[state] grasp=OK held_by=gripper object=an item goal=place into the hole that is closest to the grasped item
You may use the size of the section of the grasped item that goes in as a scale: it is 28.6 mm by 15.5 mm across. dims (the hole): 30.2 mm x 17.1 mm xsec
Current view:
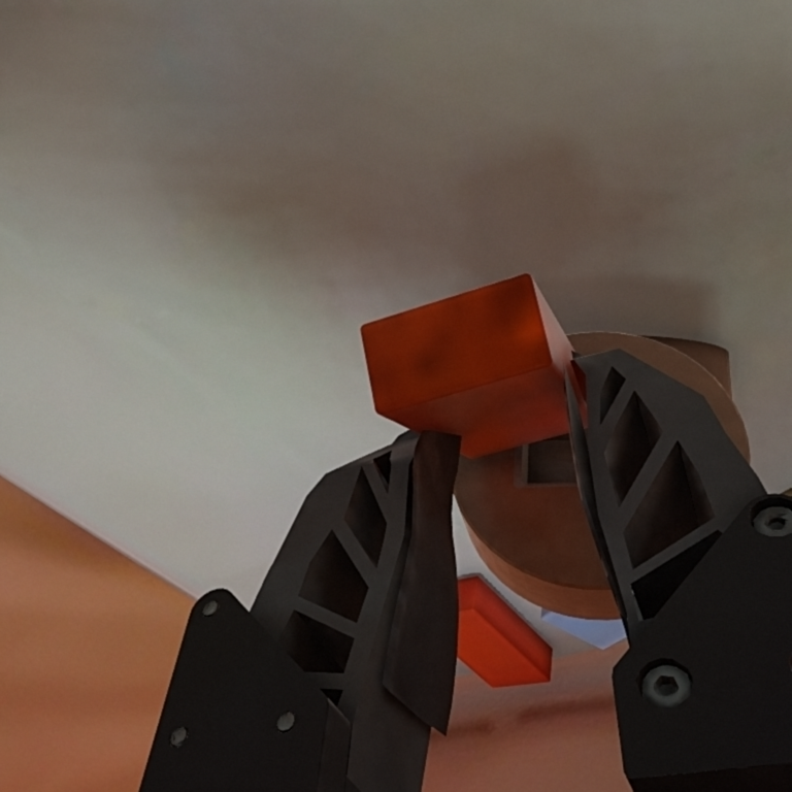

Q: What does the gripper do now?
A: Tilt the item's rear end 7° right and 20° away from the camera, pivoting on its leading end. Turn it 12° clockwise, as seen from its rear end. Move the item 1.32 cm right and 0.76 cm toward the camera. Then slide it straight in.

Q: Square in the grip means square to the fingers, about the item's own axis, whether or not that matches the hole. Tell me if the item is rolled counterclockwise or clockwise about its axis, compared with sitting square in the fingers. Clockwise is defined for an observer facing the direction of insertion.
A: counterclockwise

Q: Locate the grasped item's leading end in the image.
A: [525, 410]

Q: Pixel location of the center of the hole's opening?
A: [592, 447]

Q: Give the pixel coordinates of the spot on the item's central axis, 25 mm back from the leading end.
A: [501, 386]

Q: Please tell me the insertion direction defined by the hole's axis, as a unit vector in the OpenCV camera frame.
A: [0.22, 0.54, 0.81]

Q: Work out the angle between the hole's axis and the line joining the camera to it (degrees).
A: 29°

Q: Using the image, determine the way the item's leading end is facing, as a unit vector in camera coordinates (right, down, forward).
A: [0.33, 0.20, 0.92]

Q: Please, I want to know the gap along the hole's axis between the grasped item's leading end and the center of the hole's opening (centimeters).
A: 0.65 cm

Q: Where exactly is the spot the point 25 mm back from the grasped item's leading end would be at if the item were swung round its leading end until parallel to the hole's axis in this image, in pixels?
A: [512, 342]

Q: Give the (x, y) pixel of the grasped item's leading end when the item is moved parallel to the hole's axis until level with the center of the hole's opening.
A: [528, 425]
